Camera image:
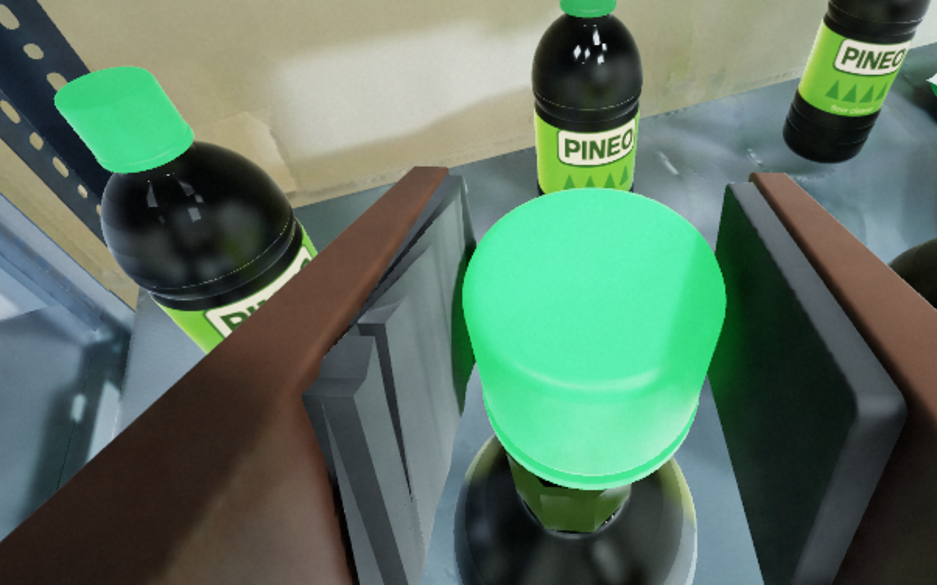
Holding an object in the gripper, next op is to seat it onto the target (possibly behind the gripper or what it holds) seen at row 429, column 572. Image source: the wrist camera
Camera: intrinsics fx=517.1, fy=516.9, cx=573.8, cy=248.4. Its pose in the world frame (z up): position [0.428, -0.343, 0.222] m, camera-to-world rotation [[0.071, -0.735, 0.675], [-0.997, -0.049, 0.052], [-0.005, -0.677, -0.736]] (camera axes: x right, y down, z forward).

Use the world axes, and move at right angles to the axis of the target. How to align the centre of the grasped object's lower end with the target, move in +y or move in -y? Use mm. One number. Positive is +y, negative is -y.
+2.9
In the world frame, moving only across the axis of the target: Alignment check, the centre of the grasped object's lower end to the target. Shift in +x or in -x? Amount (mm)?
3.0 mm +x
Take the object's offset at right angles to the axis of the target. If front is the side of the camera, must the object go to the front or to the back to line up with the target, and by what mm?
To the back, 3.2 mm.
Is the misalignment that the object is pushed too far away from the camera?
No
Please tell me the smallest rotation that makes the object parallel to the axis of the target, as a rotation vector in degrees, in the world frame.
[0, 2, 0]
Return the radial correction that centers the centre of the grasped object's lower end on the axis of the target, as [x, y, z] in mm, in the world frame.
[3.0, 2.9, 0.0]
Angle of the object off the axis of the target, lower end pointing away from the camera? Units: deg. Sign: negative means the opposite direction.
+2
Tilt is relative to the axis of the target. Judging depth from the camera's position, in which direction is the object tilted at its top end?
Toward the camera's position
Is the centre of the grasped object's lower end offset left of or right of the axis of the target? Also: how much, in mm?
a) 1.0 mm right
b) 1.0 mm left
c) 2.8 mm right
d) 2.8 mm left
c
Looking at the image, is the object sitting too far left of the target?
No
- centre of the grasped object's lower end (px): (590, 379)
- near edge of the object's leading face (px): (590, 490)
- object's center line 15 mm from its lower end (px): (592, 322)
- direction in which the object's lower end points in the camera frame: [0.01, 0.65, 0.76]
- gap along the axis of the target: 24.7 mm
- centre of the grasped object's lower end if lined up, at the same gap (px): (571, 359)
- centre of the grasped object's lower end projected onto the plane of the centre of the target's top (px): (587, 446)
